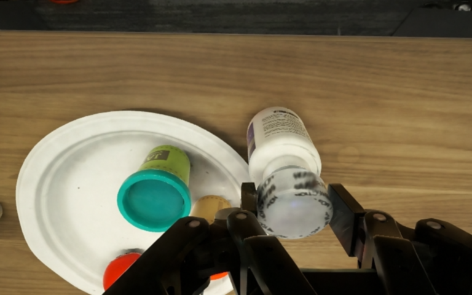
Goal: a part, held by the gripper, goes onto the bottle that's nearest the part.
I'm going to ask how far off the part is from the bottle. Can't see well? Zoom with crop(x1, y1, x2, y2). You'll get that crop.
crop(240, 130, 350, 240)
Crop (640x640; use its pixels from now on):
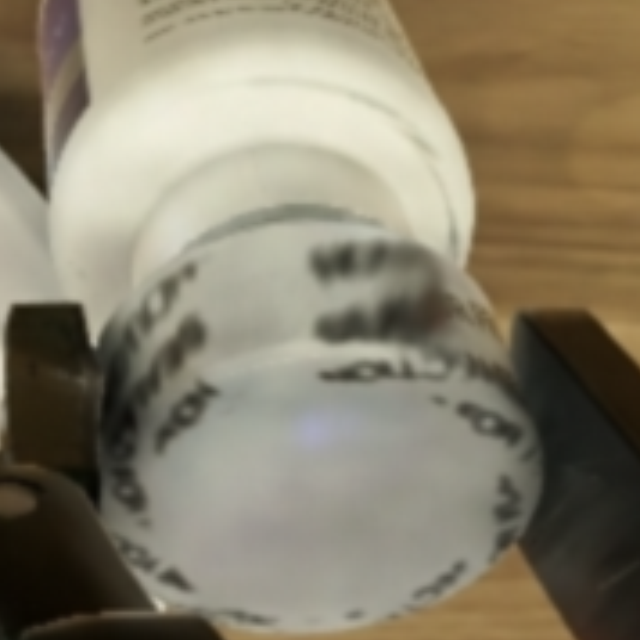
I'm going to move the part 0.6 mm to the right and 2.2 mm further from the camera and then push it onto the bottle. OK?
No. Tilt the part's back end 2.5 degrees to the right and 11.5 degrees nearer to the camera, pivoting on its leading end. Then make that move, and guide it straight on.
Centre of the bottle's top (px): (291, 339)
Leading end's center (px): (290, 358)
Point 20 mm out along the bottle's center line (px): (325, 467)
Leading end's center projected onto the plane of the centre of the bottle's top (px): (280, 323)
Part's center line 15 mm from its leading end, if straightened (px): (315, 457)
